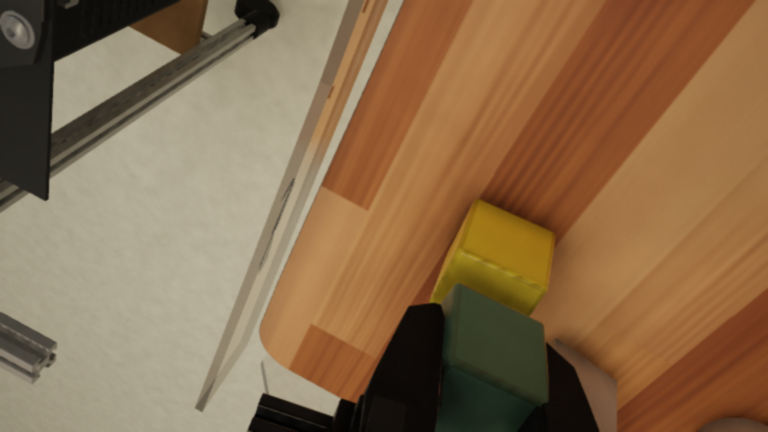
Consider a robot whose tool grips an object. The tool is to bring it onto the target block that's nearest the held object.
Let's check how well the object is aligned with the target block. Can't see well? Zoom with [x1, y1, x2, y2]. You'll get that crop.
[380, 200, 610, 430]
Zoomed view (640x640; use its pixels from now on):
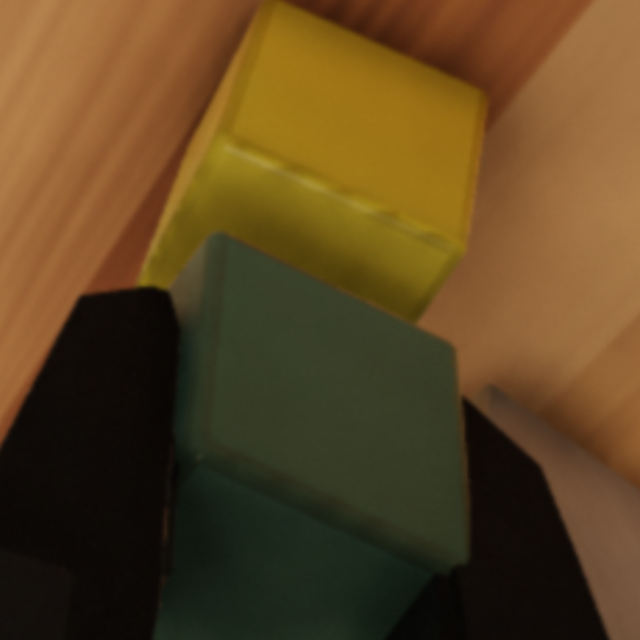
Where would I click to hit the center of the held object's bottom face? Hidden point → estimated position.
(267, 366)
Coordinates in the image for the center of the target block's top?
(289, 281)
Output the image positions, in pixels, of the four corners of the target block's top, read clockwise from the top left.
(214, 134), (470, 251), (357, 416), (125, 308)
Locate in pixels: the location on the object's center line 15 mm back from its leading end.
(259, 478)
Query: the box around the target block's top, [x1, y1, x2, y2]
[125, 134, 470, 416]
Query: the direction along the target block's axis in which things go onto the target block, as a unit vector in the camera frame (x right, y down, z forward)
[0.31, -0.54, 0.78]
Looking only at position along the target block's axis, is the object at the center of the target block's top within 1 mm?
no
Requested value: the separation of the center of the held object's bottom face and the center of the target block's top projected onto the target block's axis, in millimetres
13.6
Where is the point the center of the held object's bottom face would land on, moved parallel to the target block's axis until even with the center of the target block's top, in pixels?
(290, 279)
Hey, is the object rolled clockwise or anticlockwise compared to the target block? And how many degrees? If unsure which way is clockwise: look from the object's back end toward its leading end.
8° clockwise
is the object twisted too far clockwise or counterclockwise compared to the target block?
clockwise
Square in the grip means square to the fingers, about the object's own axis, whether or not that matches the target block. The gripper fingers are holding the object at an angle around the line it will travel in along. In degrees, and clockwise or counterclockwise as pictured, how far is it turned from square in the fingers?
9 degrees, clockwise
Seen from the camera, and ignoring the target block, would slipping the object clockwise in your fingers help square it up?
No
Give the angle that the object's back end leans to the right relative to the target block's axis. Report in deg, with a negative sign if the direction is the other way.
+8
